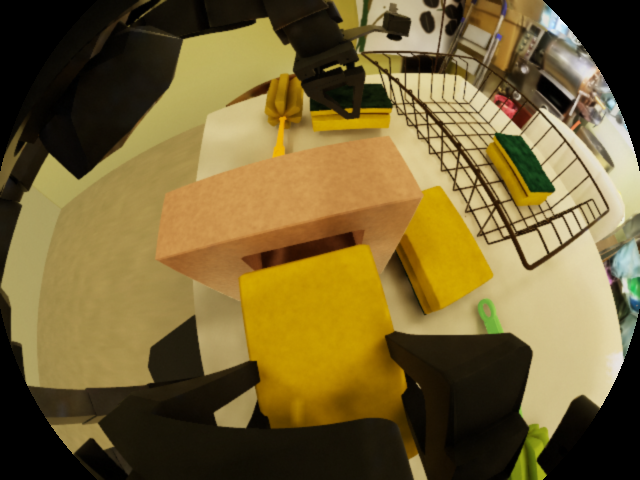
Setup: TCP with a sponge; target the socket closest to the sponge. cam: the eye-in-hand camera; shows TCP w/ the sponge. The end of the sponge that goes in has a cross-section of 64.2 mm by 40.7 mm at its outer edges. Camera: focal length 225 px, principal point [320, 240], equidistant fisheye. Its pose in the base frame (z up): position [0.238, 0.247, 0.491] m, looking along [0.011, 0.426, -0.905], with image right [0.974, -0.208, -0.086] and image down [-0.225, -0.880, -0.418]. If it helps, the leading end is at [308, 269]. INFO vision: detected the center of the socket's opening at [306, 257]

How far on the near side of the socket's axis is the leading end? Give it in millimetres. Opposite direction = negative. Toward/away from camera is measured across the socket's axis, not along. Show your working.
Leading end at [308, 269], socket at [306, 257]
Gap along the axis ≈ 8.9 mm
Pushed straight in, it lands at [305, 254]
Its miss has a component of 4.0 px to the near side
Scale that way ≈ 0.67 px/mm
Offset = 4.0 / 0.67 = 6.0 mm
Answer: 6.0
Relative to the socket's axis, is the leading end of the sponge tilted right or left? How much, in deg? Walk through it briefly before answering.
Leading end at [308, 269]
50 mm back along its center line: [328, 363]
If it were straight, that would be at [328, 363]
The difference has a component of 0.3 px left
At about 2.06 px/mm, that's 0.3 / 2.06 = 0.1 mm
Its rear end leans asin(0.1 / 50) = 0° that way
Answer: 0°
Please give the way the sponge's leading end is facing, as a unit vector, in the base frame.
[0.00, 1.00, 0.02]
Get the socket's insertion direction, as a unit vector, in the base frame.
[0.00, 1.00, 0.00]
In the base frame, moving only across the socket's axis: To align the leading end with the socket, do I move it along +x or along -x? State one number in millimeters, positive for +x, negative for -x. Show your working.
Move right ≈ 0.4 mm, along [1.00, 0.00, -0.07]
Move to the far side ≈ 6.0 mm, along [-0.07, 0.00, -1.00]
x: 0.4 × 1.0 + 6.0 × -0.07 = 0.0 mm
Answer: 0.0
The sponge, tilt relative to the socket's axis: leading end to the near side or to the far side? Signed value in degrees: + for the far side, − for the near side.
-1
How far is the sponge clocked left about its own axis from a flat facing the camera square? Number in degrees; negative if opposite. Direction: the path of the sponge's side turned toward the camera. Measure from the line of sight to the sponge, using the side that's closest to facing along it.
9
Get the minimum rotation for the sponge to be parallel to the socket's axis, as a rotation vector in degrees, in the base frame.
[-1, 0, 0]
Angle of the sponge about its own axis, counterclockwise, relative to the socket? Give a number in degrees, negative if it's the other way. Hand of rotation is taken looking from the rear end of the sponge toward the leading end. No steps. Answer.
5
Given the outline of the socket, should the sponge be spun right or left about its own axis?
right
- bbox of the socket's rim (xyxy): [239, 228, 365, 279]
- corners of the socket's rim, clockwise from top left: [239, 257], [365, 228], [359, 257], [264, 279]
